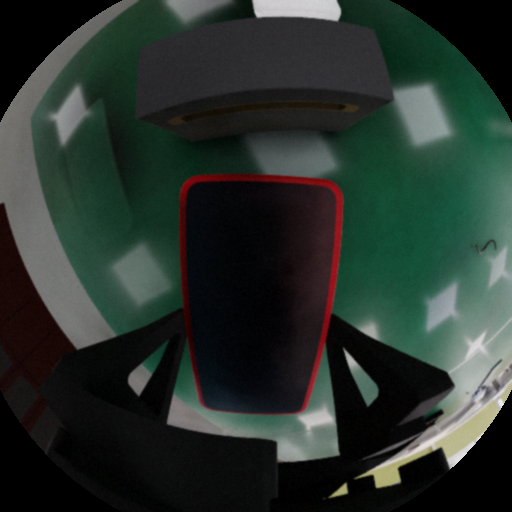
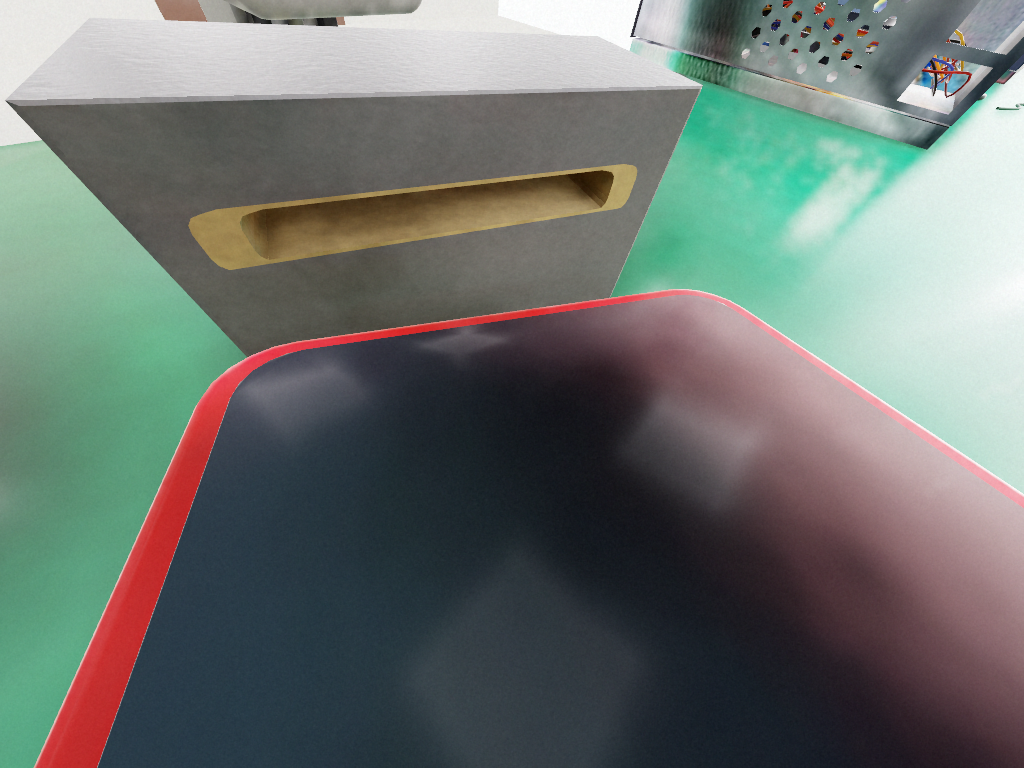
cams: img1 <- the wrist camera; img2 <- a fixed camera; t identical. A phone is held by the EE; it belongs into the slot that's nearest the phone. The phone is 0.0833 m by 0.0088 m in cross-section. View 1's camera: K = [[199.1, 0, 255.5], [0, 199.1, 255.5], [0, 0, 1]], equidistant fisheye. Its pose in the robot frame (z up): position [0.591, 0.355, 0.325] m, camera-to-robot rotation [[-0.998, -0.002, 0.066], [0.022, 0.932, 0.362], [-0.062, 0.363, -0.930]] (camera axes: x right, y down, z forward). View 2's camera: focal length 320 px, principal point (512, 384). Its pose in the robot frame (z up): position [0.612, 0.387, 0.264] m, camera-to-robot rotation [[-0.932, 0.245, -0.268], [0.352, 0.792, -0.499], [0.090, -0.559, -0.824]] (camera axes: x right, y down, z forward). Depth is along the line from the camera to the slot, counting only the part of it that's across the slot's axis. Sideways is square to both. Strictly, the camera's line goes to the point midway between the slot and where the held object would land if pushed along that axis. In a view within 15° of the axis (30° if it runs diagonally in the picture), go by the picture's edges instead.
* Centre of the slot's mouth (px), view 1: (262, 106)
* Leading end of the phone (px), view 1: (262, 175)
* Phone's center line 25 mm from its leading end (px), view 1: (260, 224)
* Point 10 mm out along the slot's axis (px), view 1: (264, 124)
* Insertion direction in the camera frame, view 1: [-0.08, -0.93, -0.36]
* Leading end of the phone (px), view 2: (509, 327)
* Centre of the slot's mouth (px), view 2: (460, 209)
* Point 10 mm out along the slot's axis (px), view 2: (475, 233)
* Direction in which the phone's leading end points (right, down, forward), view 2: [-0.32, -0.68, 0.66]
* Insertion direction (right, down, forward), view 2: [-0.41, -0.78, 0.48]
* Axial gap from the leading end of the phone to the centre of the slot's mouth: 0.0362 m
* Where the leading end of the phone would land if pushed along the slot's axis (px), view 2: (446, 218)
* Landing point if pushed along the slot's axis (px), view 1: (256, 108)
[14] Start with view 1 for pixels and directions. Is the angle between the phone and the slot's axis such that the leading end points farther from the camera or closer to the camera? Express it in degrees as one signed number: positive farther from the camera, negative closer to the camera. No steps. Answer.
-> 11
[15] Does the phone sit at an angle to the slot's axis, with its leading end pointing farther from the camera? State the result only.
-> Yes
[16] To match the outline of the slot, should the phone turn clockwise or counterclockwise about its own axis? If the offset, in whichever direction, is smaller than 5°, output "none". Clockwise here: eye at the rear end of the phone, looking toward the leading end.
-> none
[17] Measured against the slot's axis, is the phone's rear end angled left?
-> Yes
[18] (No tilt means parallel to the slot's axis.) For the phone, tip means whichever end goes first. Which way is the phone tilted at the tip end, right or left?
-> Right
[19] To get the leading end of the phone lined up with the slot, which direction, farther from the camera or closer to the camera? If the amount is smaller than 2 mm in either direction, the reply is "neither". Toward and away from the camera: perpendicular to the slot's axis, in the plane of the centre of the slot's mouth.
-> neither
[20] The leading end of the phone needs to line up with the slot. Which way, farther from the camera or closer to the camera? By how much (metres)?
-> 0.0016 m closer
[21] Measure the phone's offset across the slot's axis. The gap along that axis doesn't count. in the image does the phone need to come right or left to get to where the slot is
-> right
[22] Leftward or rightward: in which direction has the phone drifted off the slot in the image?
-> Leftward
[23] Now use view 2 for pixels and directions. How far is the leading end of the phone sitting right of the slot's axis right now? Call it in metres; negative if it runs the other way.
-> -0.0037
